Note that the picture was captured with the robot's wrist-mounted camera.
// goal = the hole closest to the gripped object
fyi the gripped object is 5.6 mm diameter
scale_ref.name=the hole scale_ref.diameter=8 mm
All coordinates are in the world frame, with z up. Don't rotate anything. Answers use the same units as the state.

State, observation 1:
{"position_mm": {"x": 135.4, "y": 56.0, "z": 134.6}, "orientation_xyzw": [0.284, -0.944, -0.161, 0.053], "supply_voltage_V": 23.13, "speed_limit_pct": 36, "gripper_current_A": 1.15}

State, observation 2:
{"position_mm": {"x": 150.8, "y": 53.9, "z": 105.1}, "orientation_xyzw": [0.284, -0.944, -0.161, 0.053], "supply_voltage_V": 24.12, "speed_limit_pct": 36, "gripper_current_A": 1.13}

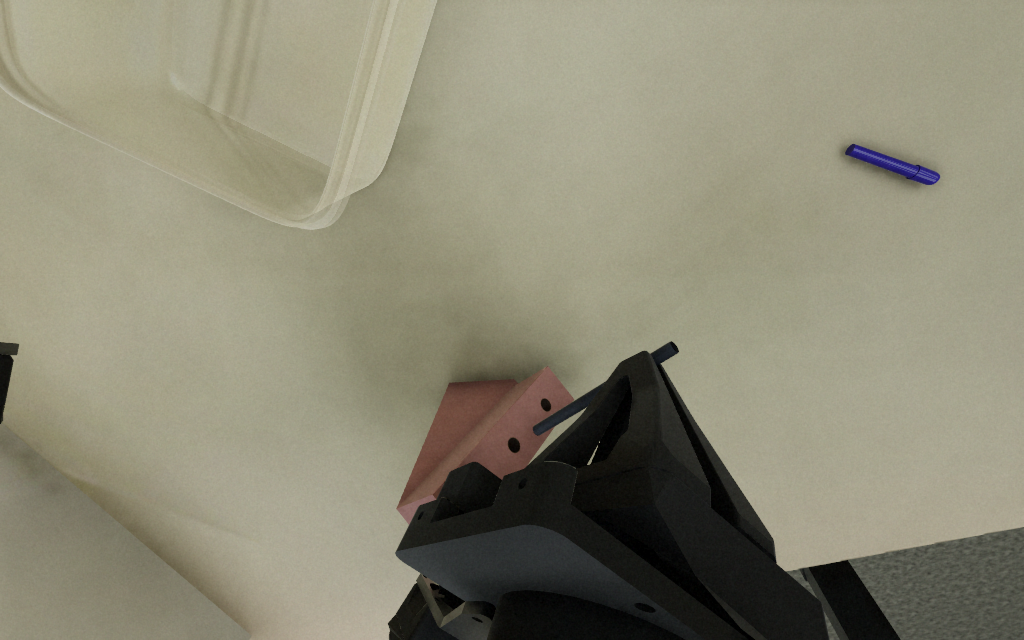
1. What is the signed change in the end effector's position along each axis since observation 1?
{"x": 15.4, "y": -2.1, "z": -29.5}

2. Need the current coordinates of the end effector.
{"x": 150.8, "y": 53.9, "z": 105.1}
